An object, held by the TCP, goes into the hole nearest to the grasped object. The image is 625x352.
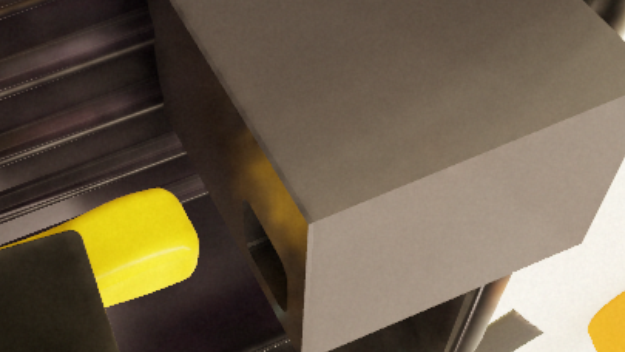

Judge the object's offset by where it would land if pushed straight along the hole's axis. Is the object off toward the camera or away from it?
away
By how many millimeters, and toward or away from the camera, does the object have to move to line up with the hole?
2 mm toward the camera.
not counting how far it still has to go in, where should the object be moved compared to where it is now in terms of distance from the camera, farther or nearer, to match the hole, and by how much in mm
nearer, 2 mm
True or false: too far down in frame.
False
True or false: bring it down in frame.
True
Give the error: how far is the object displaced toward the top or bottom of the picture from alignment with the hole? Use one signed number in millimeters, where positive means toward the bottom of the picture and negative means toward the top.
-8 mm
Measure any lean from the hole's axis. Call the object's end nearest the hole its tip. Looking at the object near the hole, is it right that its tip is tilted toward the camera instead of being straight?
No
